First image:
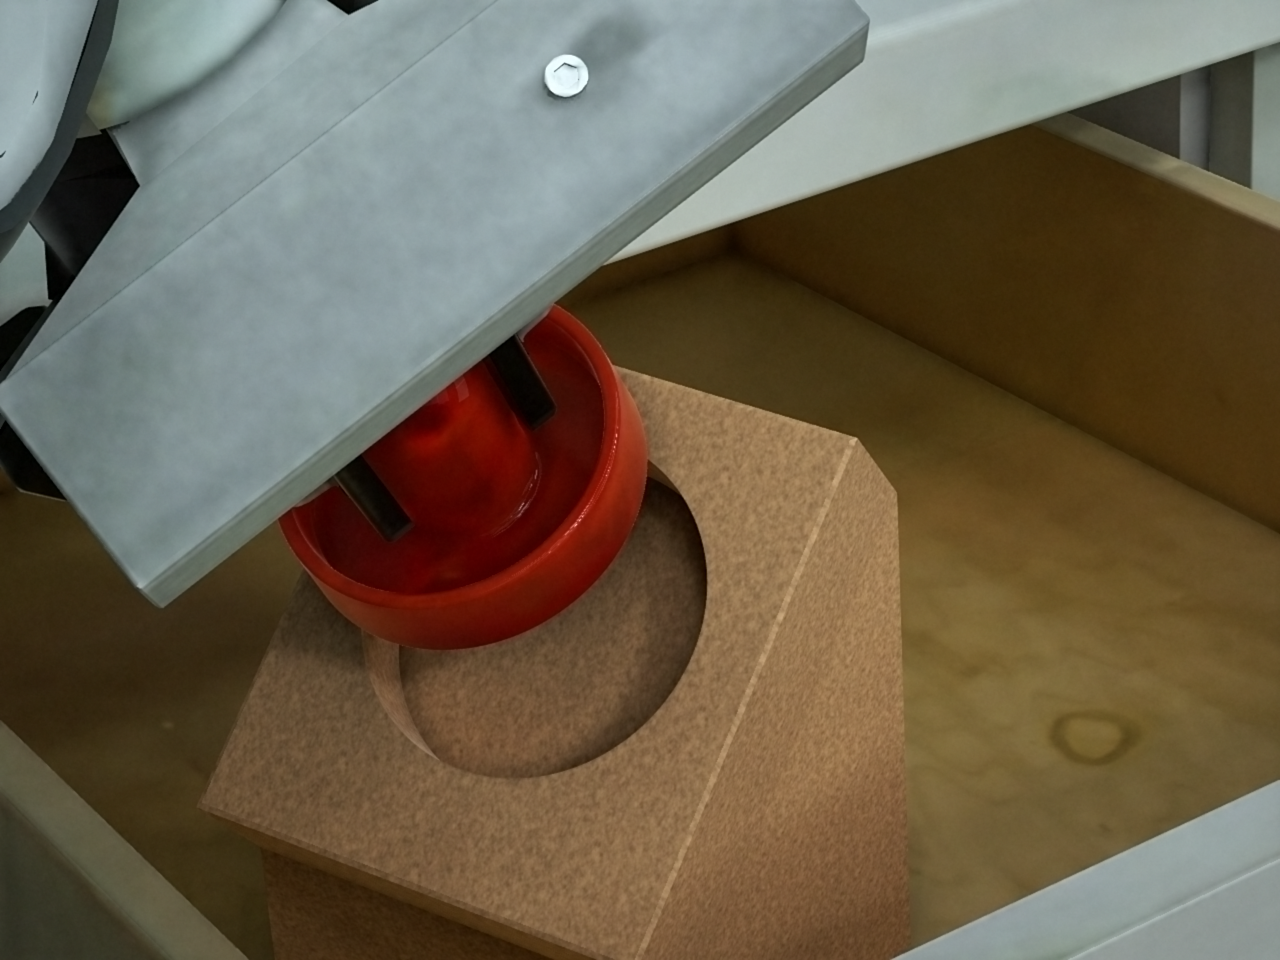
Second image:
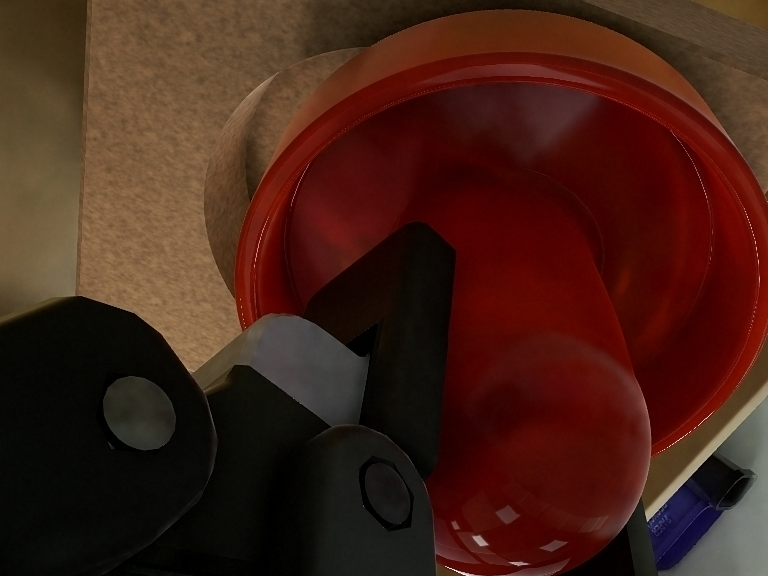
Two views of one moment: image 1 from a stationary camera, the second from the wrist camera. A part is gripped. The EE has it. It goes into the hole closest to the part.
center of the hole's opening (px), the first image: [531, 600]
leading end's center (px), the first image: [474, 489]
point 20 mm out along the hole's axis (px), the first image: [497, 569]
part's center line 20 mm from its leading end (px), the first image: [442, 442]
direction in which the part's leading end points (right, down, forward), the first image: [0.28, 0.48, 0.83]
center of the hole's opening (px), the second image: [389, 249]
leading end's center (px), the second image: [490, 246]
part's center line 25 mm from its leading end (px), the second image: [495, 343]
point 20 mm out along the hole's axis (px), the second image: [362, 308]
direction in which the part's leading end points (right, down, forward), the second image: [0.09, -0.57, 0.82]
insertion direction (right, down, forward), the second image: [0.23, -0.54, 0.81]
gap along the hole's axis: 13 mm
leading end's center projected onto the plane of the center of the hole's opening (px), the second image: [498, 211]
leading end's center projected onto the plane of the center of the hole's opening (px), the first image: [496, 510]
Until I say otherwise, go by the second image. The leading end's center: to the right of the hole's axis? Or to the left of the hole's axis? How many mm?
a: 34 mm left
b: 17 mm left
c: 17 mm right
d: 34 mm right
c
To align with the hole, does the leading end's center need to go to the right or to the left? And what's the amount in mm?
left, 17 mm
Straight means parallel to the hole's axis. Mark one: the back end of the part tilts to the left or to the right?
right
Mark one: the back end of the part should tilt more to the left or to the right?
left
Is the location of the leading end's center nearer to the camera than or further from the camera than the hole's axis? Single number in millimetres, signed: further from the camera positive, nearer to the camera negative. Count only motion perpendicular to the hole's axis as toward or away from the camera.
-15
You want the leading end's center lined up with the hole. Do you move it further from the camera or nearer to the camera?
further
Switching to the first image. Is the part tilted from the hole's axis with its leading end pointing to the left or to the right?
left
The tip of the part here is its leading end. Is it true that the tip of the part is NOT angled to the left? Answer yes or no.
no
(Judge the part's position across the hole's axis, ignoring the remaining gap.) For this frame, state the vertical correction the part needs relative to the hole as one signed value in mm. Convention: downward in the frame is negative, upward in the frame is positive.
-21 mm
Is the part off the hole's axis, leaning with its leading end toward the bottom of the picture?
yes
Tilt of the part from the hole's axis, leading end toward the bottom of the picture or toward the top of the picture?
down
